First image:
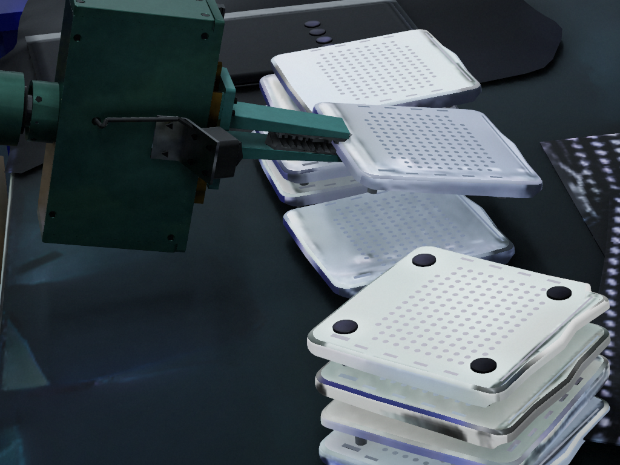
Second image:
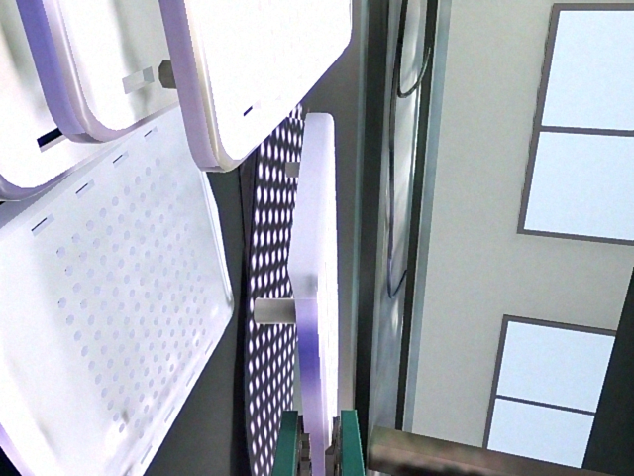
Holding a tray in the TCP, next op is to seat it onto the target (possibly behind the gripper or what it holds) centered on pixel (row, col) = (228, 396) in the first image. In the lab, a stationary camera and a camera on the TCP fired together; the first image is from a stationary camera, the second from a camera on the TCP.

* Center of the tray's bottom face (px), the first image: [417, 167]
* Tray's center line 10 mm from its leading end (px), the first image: [420, 152]
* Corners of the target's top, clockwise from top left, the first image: [277, 211], [448, 172], [520, 246], [337, 290]
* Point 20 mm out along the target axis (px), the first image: [394, 200]
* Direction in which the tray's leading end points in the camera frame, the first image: [-0.16, 0.90, 0.41]
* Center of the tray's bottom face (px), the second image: [283, 321]
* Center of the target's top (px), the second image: [147, 305]
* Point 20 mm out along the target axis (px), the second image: [198, 314]
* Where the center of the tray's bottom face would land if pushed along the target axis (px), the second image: [172, 303]
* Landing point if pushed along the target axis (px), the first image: [421, 231]
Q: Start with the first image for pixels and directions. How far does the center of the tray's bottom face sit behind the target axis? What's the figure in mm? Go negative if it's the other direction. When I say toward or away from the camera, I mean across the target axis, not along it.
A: -5.9
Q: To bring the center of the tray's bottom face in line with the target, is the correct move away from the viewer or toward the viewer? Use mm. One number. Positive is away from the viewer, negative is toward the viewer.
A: 5.9
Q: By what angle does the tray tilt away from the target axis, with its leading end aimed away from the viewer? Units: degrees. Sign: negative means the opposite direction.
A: -3
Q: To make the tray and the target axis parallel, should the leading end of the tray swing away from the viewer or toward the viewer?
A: Away
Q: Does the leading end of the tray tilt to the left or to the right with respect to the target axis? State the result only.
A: Left
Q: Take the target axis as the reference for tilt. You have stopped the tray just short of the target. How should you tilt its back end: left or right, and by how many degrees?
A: Left, 13°
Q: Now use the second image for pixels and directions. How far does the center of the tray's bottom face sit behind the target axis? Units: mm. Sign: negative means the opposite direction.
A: 16.6
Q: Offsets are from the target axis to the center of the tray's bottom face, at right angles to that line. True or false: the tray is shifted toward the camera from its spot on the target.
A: False
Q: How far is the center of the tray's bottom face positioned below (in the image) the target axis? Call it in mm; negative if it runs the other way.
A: -2.2
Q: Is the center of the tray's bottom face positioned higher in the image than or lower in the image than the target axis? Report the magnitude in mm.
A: 2.2 mm higher
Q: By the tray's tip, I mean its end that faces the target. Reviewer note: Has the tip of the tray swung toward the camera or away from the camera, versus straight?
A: The tip has swung 10° toward the camera.
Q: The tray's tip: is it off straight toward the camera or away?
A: Toward, by 10°.
